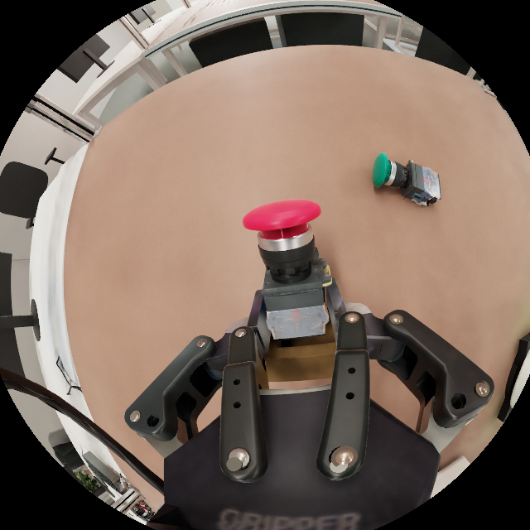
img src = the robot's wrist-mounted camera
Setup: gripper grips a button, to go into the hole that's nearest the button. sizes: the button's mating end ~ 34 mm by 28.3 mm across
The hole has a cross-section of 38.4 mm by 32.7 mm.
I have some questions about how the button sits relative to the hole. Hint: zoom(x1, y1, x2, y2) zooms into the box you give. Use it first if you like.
zoom(180, 150, 440, 410)
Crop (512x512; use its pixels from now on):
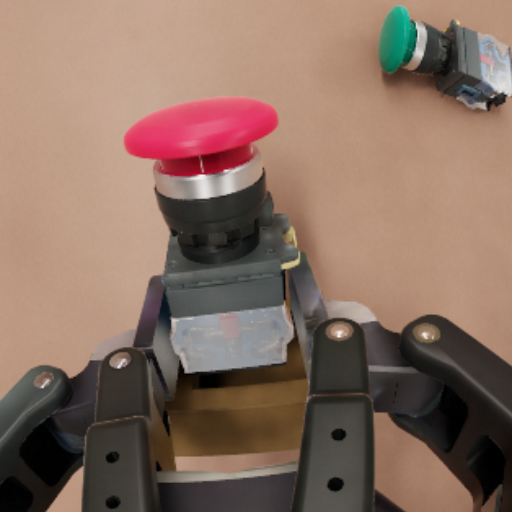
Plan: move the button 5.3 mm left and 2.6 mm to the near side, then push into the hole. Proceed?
Not yet. That move goes the wrong way. Shift the button 5.3 mm right and 2.6 mm to the near side. Then guide it straight in.
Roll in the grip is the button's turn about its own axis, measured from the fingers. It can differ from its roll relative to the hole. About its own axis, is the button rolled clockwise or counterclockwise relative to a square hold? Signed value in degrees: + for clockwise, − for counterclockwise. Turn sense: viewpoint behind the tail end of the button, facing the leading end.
-1
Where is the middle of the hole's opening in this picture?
(250, 347)
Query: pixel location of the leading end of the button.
(234, 342)
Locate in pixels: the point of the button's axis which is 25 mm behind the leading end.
(226, 286)
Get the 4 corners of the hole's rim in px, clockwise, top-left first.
(197, 321), (298, 309), (313, 377), (191, 389)
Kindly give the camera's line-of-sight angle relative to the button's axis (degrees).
44
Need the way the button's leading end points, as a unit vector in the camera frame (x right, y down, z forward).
[0.20, 0.87, 0.45]
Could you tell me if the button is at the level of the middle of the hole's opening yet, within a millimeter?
yes
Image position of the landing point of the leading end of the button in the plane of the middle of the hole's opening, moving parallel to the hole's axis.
(234, 344)
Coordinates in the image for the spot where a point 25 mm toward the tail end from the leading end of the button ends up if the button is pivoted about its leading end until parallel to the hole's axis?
(225, 286)
